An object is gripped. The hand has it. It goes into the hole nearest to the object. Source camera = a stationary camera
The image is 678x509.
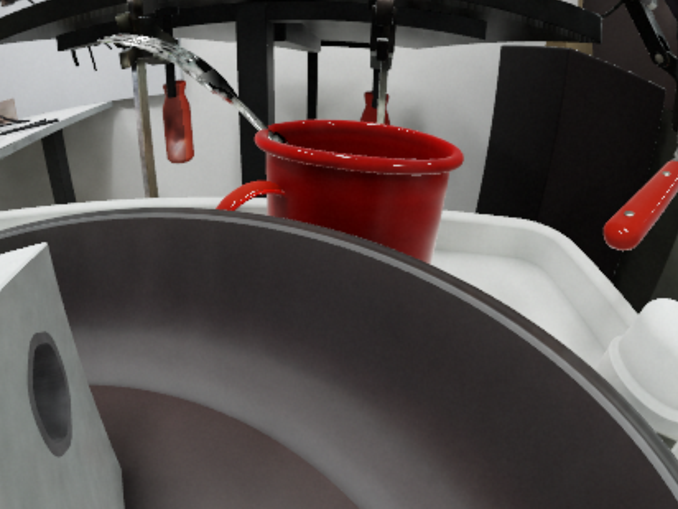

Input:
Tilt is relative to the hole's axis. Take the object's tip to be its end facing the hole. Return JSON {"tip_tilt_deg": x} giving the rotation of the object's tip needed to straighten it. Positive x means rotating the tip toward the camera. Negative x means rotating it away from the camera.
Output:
{"tip_tilt_deg": 13.2}
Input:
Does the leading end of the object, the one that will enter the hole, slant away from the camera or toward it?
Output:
away
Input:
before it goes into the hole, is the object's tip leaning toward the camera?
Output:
no
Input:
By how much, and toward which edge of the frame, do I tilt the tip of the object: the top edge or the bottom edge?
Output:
19.5° toward the top edge
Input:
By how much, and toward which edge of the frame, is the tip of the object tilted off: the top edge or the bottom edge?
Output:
19.5° toward the bottom edge
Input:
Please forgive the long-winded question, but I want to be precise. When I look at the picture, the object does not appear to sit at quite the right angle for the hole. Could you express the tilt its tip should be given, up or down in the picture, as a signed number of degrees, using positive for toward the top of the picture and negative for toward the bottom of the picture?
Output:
+19.5°
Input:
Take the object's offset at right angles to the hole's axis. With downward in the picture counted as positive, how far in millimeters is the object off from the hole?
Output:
-2.6 mm
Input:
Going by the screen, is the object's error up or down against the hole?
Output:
The error is up on the screen.
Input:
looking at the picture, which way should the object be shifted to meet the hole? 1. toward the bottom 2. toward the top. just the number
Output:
1
